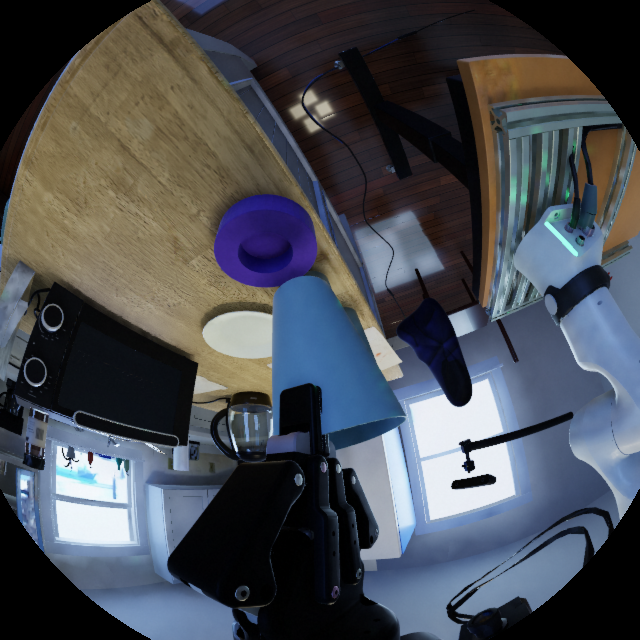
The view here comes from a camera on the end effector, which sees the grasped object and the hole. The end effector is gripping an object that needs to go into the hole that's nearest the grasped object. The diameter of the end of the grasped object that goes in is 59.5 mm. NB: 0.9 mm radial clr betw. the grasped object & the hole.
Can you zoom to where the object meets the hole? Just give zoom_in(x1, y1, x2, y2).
zoom_in(120, 160, 470, 510)
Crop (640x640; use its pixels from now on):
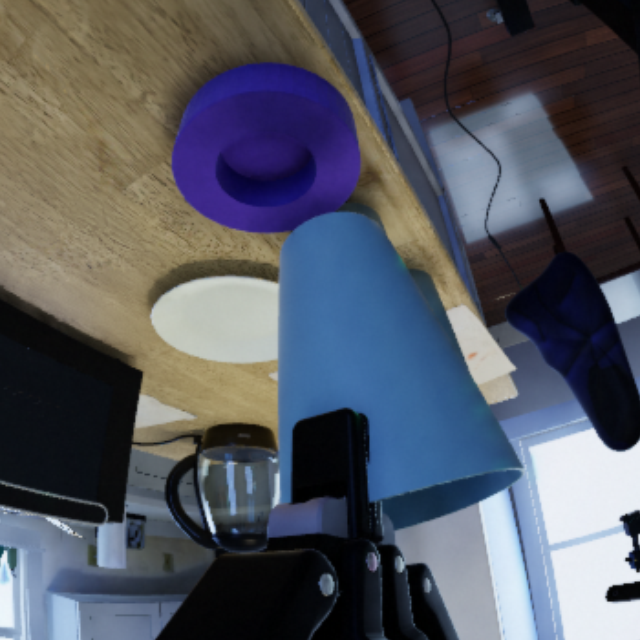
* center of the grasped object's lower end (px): (333, 250)
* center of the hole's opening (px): (265, 172)
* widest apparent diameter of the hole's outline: 101 px
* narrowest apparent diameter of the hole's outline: 75 px
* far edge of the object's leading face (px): (331, 284)
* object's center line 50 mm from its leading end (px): (356, 335)
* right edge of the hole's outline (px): (316, 170)
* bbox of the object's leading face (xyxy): [279, 209, 384, 284]
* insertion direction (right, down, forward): [-0.11, -0.84, 0.53]
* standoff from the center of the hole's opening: 70.1 mm
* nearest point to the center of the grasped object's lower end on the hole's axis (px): (262, 265)
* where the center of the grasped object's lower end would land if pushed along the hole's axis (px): (325, 157)
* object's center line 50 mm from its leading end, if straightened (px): (341, 342)
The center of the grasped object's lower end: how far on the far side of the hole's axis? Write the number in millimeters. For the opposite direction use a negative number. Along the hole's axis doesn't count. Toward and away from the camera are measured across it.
-10.9
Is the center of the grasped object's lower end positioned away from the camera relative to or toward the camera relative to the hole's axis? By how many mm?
toward, 10.9 mm
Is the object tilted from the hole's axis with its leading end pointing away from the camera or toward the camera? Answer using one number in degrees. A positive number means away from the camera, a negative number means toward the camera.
+5
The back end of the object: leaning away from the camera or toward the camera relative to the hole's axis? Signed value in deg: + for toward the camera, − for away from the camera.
+5
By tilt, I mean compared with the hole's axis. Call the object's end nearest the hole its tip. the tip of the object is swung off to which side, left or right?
left
